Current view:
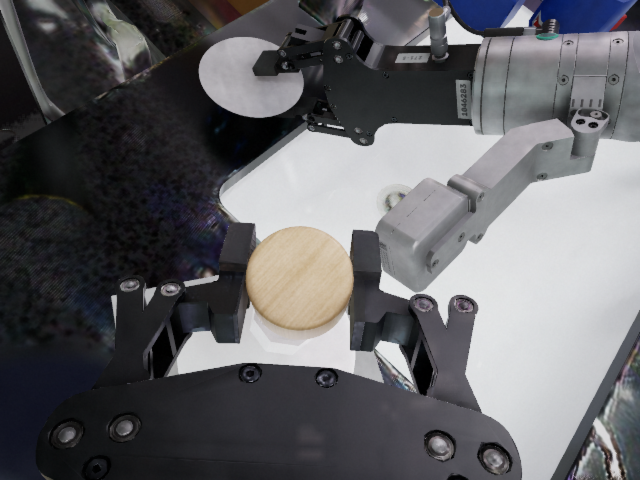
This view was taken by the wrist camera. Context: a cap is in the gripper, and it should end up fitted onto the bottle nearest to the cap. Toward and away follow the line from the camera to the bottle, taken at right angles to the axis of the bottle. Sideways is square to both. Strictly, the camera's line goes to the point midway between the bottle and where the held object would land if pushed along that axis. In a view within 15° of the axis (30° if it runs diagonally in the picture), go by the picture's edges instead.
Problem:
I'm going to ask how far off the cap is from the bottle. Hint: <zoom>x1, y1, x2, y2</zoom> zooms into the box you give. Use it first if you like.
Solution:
<zoom>190, 210, 380, 400</zoom>
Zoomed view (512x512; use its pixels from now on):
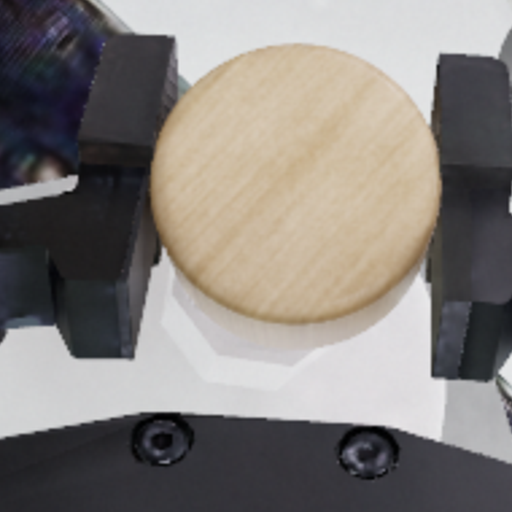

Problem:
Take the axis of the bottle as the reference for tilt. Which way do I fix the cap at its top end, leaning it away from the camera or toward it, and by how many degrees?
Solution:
Away from the camera, 9°

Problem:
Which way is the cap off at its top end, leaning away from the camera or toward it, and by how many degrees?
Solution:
Toward the camera, 9°

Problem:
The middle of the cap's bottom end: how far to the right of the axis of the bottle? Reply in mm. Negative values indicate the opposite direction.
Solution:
0

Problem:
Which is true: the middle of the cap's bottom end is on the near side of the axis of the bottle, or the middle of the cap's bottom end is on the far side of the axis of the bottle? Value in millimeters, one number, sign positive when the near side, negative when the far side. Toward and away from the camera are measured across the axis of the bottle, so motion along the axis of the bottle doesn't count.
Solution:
0
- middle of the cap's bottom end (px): (297, 217)
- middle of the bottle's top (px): (266, 272)
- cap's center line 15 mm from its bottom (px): (296, 178)
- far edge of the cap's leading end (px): (354, 105)
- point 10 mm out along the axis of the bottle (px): (280, 247)
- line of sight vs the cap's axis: 15°
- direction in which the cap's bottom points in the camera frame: [-0.03, 0.36, 0.93]
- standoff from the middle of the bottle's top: 21 mm
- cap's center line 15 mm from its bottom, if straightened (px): (324, 167)
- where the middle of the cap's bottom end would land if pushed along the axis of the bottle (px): (266, 274)
